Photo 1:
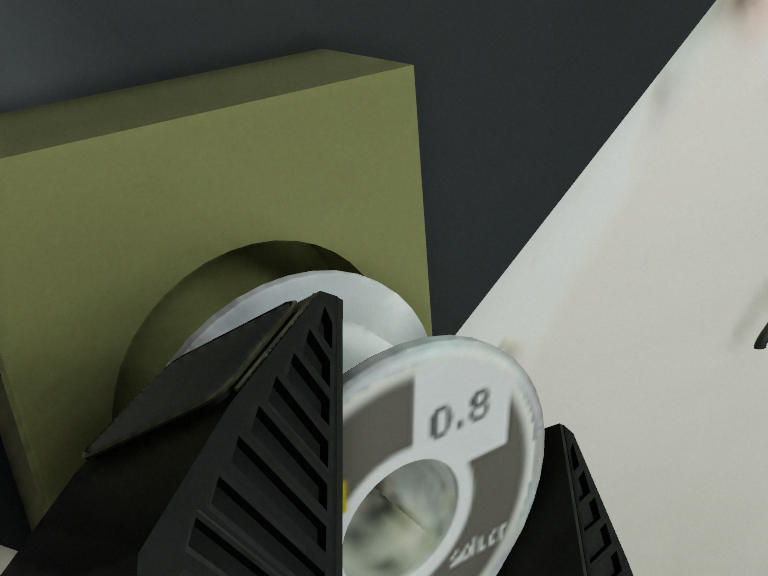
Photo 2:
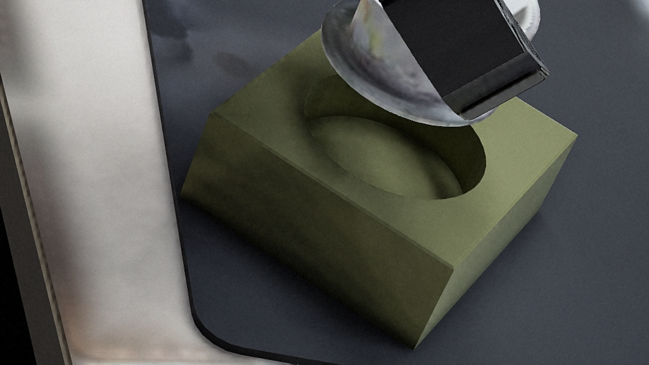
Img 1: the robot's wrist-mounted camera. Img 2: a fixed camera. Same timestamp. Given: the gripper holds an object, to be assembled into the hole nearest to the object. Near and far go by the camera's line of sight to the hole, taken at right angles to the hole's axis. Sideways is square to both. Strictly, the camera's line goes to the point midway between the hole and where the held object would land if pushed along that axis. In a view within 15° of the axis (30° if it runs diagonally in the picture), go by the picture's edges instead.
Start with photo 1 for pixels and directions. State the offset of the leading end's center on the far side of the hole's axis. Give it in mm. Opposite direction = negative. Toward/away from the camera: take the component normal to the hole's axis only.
-6
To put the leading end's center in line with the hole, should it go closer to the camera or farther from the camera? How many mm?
6 mm farther
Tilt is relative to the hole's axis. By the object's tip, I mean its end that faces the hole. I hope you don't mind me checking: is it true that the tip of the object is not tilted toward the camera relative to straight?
No
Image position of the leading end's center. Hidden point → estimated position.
(292, 429)
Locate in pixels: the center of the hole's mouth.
(263, 384)
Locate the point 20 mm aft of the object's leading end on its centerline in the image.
(363, 489)
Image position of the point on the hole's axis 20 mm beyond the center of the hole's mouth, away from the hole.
(317, 429)
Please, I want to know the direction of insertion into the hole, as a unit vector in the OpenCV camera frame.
[-0.58, -0.30, 0.76]
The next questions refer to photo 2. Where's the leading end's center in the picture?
(411, 62)
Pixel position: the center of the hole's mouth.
(395, 133)
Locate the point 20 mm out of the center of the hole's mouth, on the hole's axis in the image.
(418, 82)
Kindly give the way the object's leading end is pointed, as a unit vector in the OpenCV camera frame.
[-0.32, 0.69, 0.64]
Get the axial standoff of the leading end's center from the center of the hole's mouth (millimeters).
22
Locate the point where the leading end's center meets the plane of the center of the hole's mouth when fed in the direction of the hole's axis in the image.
(386, 119)
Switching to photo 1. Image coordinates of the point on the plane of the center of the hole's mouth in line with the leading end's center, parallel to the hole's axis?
(234, 379)
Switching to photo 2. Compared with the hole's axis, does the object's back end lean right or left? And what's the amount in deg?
1 degree right
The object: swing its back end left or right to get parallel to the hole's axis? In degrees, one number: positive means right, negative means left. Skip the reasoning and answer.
-1
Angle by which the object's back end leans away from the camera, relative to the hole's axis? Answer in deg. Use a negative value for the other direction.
-3
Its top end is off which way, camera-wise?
Toward the camera.
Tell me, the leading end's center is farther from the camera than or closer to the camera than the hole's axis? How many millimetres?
5 mm farther
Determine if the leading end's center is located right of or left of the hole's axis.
Left
